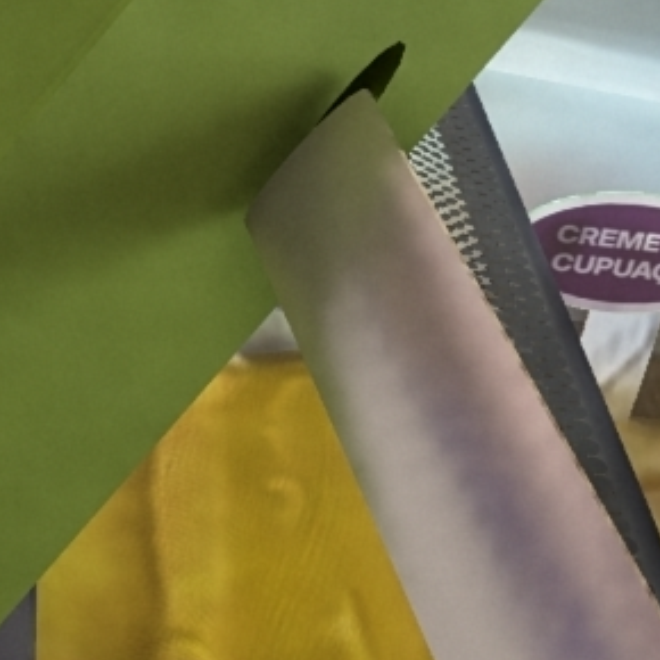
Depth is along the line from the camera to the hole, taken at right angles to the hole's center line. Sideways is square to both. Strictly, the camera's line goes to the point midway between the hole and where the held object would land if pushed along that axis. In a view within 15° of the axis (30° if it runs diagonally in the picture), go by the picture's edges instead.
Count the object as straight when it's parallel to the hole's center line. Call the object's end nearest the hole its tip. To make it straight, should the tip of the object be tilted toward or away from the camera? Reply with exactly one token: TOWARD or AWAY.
AWAY
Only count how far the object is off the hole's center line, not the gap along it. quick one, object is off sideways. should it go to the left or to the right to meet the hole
to the right
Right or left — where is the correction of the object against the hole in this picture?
Right
